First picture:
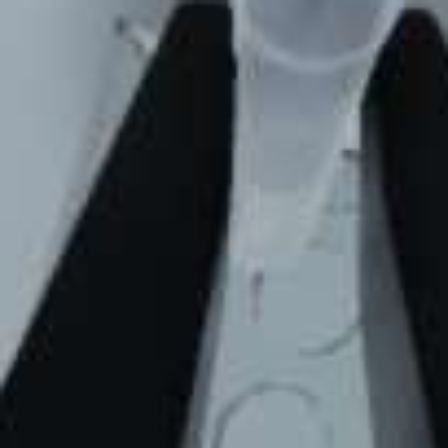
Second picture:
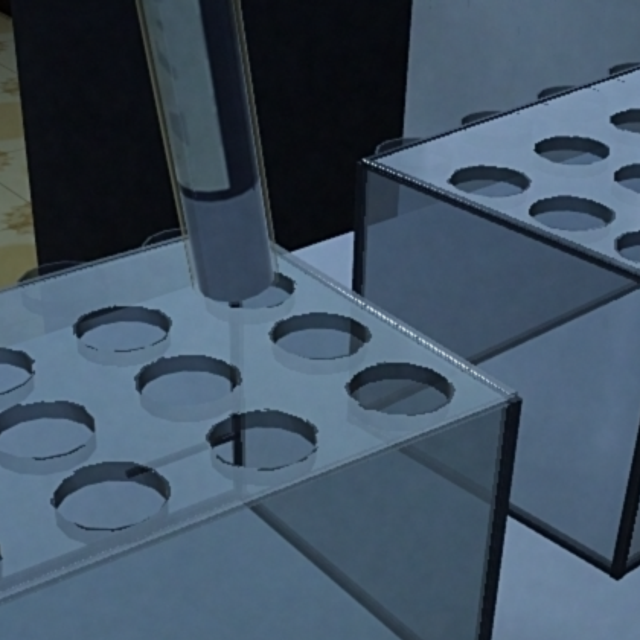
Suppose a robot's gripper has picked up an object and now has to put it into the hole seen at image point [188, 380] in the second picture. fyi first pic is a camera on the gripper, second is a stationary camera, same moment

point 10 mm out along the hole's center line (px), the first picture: (295, 282)
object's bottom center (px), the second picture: (236, 280)
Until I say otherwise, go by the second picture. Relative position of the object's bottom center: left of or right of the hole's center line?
right
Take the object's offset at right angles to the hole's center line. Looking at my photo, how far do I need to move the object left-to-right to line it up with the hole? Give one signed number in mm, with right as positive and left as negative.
-5.6 mm
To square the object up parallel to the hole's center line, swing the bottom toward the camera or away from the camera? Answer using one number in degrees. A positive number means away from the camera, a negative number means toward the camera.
-7
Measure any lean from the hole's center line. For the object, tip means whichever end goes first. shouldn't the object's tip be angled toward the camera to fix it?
yes
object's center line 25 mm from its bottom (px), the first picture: (275, 179)
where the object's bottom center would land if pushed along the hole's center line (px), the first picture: (284, 247)
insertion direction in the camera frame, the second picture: [0.00, 0.79, 0.61]
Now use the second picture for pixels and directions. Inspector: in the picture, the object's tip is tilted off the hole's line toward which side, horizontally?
Right
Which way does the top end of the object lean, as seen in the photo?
Left
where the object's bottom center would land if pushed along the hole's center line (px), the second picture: (236, 387)
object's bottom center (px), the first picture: (265, 225)
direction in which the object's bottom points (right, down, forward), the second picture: [0.14, 0.70, 0.70]
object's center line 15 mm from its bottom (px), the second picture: (214, 153)
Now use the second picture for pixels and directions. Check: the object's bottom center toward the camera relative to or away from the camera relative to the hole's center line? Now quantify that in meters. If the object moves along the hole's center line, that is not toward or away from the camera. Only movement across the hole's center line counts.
0.0018 m toward
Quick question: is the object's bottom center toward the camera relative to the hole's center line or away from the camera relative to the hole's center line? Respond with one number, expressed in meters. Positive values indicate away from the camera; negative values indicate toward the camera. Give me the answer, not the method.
-0.0018
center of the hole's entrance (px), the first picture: (308, 296)
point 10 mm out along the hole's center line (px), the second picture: (185, 300)
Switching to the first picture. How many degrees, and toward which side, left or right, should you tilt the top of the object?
11 degrees, left
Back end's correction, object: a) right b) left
b
